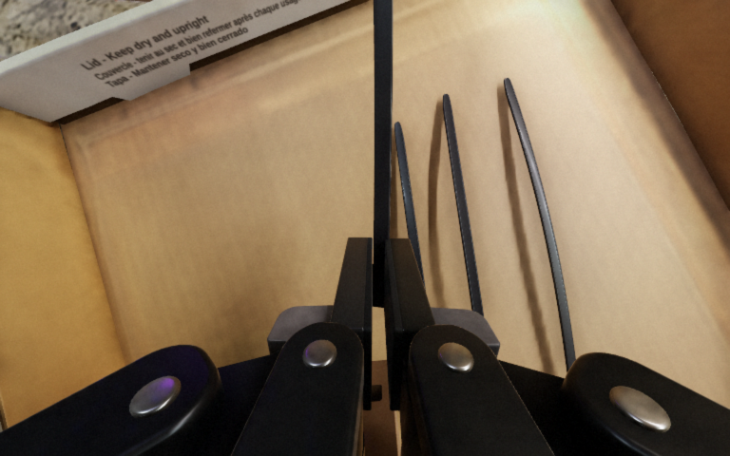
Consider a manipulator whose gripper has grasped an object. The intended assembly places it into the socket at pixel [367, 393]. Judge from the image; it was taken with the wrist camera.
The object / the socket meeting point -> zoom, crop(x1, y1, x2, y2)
crop(270, 156, 570, 456)
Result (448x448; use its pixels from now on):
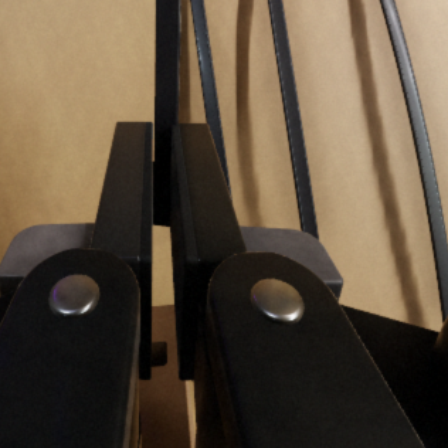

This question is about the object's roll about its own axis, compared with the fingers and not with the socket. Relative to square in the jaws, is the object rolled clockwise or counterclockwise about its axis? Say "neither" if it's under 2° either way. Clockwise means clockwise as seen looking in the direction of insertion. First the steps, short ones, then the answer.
Across its leading end, its midline runs from (146, 219) to (181, 223)
Square in the fingers, that would run from (145, 221) to (181, 221)
So it's rolled about 12° clockwise
So: clockwise

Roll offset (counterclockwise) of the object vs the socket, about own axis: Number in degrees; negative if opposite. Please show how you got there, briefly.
Across its leading end, its midline runs from (146, 219) to (181, 223)
Matched to the socket, that would run from (145, 221) to (181, 221)
So it's rolled about 12° clockwise
So: -12

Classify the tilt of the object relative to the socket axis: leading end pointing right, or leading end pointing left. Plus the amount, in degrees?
left, 5°

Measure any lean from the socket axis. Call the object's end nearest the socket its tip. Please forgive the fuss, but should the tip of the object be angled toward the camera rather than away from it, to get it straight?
Yes

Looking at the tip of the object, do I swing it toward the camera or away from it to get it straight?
Toward

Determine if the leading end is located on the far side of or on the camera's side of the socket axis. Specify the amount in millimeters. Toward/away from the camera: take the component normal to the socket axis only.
far side, 0.2 mm

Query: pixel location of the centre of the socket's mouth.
(145, 354)

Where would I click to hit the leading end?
(163, 221)

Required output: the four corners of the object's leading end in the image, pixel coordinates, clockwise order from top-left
(149, 213), (182, 216), (179, 230), (143, 226)

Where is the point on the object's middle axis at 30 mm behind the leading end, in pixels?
(161, 79)

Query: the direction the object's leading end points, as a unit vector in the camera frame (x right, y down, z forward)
[0.03, 0.97, 0.26]

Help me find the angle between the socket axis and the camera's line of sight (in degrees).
51°

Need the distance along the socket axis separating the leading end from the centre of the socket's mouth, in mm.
28.9 mm

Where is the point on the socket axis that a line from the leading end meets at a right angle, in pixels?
(128, 226)

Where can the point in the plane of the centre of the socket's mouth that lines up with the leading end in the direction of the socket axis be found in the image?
(179, 349)

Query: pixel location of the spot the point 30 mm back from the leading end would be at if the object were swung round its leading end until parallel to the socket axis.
(145, 77)
